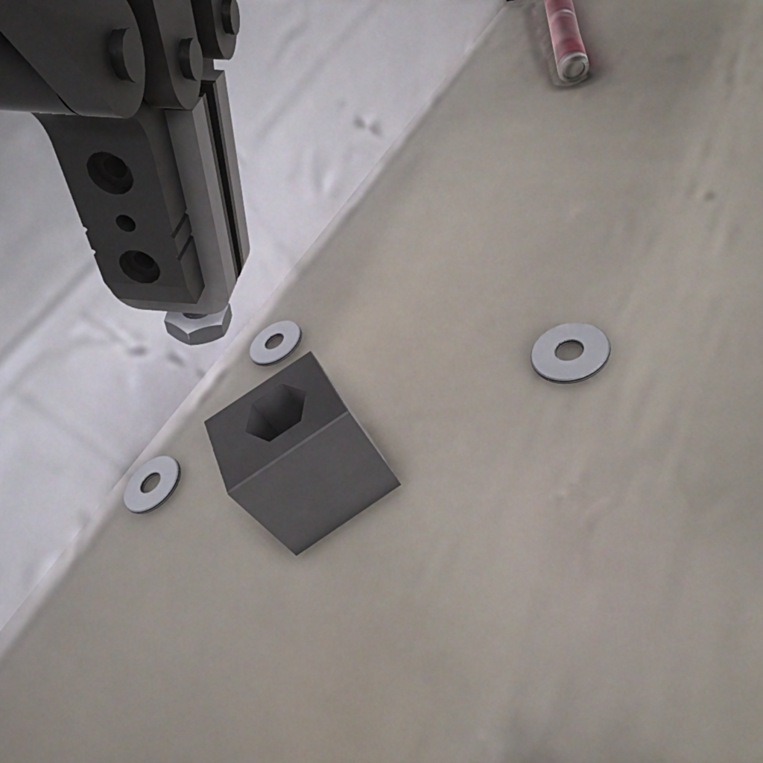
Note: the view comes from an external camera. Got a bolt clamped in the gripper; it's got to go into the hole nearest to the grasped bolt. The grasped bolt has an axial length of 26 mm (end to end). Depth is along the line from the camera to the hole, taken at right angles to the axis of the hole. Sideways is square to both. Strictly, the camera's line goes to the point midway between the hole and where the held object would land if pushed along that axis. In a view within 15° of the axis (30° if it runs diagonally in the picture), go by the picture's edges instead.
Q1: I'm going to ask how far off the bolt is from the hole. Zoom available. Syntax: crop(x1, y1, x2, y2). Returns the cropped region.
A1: crop(100, 240, 350, 490)
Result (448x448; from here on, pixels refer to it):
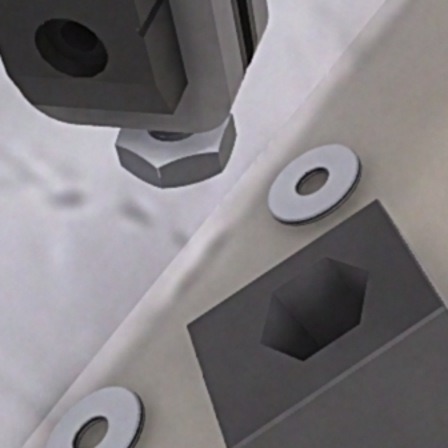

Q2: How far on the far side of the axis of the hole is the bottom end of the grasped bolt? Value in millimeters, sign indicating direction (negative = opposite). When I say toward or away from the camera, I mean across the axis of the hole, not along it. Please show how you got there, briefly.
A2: Bottom at (180, 154), hole at (314, 307)
Gap along the axis ≈ 28.7 mm
Pushed straight in, it lands at (306, 301)
Its miss has a component of 9.6 px to the far side
Scale that way ≈ 4.82 px/mm
Offset = 9.6 / 4.82 = 2.0 mm
=> 2.0

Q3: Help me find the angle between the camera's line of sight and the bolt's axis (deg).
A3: 52
